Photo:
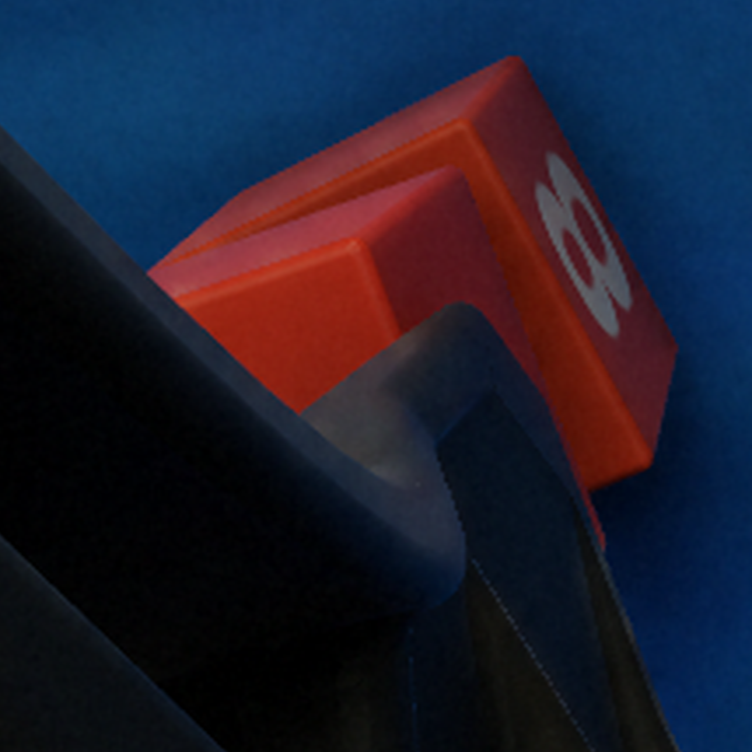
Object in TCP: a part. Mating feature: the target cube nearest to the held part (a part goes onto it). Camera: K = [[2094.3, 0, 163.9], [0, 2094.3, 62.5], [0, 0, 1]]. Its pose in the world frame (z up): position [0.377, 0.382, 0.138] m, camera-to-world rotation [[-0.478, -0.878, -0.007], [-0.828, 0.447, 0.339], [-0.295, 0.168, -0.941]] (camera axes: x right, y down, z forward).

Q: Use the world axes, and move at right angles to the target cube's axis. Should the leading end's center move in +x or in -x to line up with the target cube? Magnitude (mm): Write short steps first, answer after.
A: Move right ≈ 1.8 mm, along [-0.50, -0.87, 0.00]
Move down in the image ≈ -1.8 mm, along [-0.87, 0.50, 0.00]
x: 1.8 × -0.5 + -1.8 × -0.87 = 0.7 mm
Answer: +x, 0.7 mm

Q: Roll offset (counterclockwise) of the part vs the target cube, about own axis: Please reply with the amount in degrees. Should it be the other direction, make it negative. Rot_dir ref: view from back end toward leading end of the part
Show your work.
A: Across its leading end, its midline runs from x=278, y=224 to x=422, y=600
Matched to the target cube, that would run from x=259, y=233 to x=443, y=593
So it's rolled about 6° clockwise
Answer: -6

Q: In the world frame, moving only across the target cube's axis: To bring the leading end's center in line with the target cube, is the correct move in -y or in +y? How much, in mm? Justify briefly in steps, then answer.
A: Move right ≈ 1.8 mm, along [-0.50, -0.87, 0.00]
Move down in the image ≈ -1.8 mm, along [-0.87, 0.50, 0.00]
y: 1.8 × -0.87 + -1.8 × 0.5 = -2.5 mm
Answer: -y, 2.5 mm

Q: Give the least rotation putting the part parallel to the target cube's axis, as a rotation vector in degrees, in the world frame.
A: [0, -4, 0]

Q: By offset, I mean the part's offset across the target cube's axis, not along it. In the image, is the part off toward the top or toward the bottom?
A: Bottom

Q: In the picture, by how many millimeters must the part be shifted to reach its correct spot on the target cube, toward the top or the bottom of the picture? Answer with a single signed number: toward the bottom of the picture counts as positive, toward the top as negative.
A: -1.8 mm

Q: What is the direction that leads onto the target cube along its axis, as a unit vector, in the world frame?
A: [0.00, 0.00, -1.00]

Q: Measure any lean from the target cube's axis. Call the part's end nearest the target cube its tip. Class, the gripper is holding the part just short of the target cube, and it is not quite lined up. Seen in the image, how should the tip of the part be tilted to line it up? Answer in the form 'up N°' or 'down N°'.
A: up 4°

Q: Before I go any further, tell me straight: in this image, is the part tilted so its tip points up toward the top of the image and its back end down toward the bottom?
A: No

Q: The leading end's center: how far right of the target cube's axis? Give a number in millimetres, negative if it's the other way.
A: -1.8

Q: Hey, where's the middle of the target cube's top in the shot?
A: x=387, y=372

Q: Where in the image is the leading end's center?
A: x=350, y=412

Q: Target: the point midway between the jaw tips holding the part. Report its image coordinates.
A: x=254, y=432

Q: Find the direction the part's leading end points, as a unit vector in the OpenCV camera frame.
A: [0.34, -0.10, 0.94]

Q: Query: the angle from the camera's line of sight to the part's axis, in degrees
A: 21°

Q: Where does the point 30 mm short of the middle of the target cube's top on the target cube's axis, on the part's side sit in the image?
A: x=293, y=519

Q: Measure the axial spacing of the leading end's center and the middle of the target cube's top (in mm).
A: 4.6 mm

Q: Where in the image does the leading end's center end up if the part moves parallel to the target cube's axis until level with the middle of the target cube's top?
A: x=363, y=392

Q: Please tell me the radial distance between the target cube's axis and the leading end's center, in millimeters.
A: 2.5 mm
